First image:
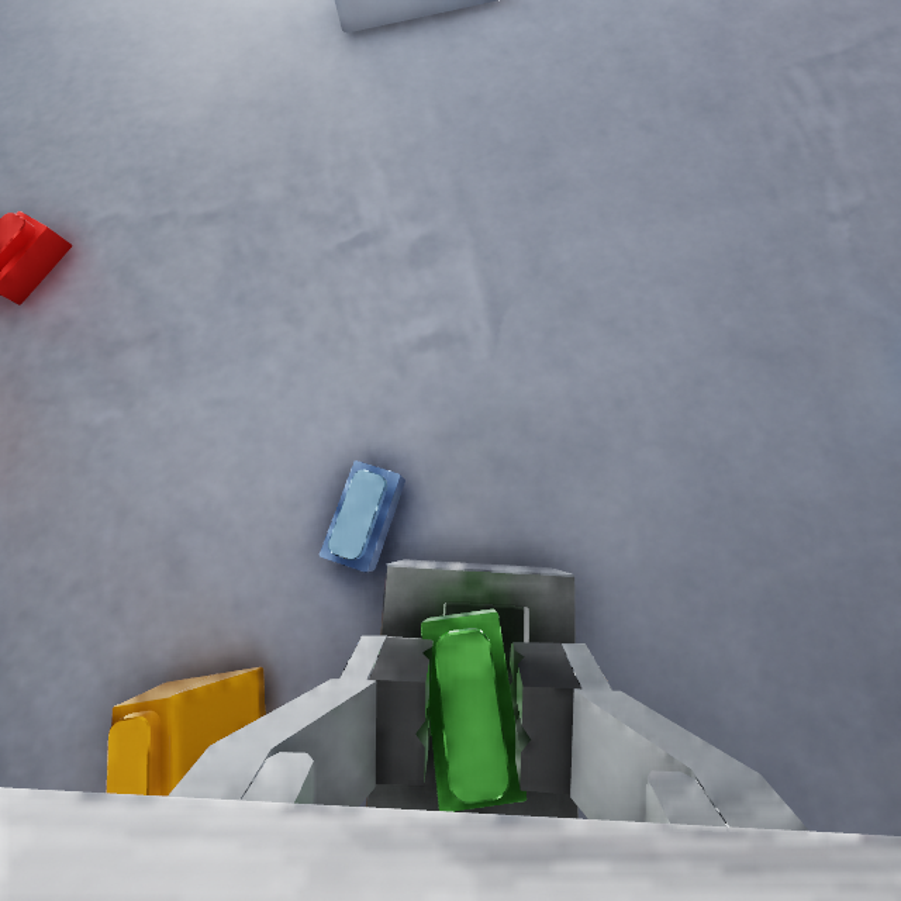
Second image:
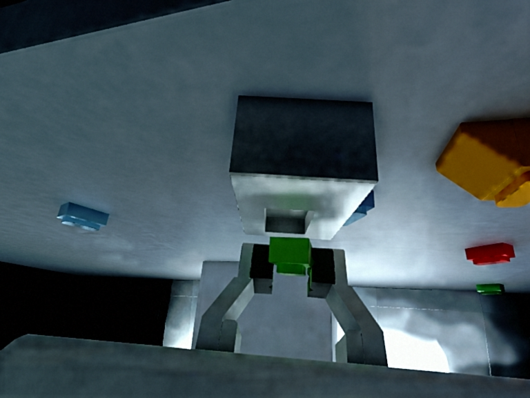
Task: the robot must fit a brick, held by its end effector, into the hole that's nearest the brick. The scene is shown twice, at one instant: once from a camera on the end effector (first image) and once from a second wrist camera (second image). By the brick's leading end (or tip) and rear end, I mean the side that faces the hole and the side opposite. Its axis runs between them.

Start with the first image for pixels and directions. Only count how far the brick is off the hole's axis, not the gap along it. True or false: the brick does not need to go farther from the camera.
False
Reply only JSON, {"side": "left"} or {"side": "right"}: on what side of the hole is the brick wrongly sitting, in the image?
{"side": "left"}
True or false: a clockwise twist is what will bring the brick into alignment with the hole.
True
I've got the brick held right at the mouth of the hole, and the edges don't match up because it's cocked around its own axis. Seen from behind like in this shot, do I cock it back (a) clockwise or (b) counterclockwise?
a
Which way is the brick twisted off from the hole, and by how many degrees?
Counterclockwise, 11°
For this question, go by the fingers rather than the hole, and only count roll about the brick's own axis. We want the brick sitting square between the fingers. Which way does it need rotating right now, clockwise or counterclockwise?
It needs rotating clockwise, by 9°.
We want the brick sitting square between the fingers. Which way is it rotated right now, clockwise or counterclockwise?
Right now it's rotated counterclockwise, by 9°.
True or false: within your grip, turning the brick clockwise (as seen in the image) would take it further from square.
False
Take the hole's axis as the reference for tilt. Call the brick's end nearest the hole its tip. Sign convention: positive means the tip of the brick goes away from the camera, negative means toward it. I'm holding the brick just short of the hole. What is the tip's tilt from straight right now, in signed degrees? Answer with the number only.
6
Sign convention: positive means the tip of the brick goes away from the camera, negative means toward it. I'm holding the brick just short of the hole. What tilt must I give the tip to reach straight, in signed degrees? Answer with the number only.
-6
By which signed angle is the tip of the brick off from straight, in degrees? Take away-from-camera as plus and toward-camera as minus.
+6°
